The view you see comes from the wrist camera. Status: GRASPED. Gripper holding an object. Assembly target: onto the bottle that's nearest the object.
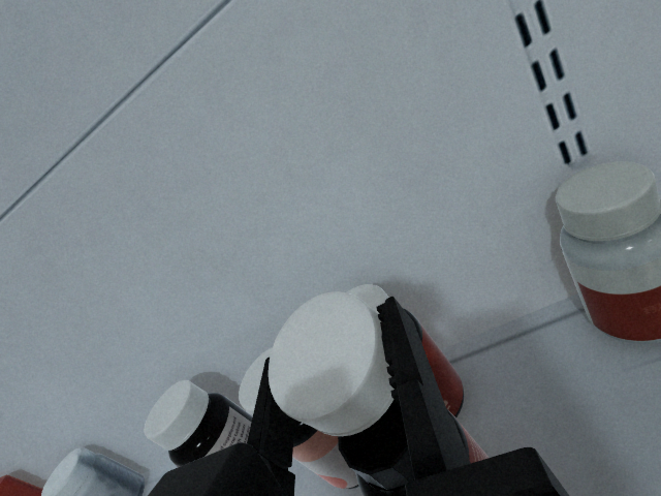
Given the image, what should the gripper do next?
Tilt the object's tail end 8 deg up in the image and 10 deg farther from the camera, pivoting on its leading end. Shift the object 8 mm down in the image and 9 mm farther from the camera. Then guide it straight on.
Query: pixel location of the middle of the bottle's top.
(375, 423)
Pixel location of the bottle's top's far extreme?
(351, 398)
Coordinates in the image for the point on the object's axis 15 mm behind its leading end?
(323, 352)
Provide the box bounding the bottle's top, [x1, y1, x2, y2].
[338, 381, 416, 473]
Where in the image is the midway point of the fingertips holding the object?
(336, 342)
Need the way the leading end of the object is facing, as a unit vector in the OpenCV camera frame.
[0.56, 0.55, 0.62]
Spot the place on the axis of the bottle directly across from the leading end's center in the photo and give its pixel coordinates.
(321, 373)
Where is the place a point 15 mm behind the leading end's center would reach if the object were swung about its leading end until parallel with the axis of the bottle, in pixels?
(323, 345)
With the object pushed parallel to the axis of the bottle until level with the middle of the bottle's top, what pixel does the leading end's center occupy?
(398, 420)
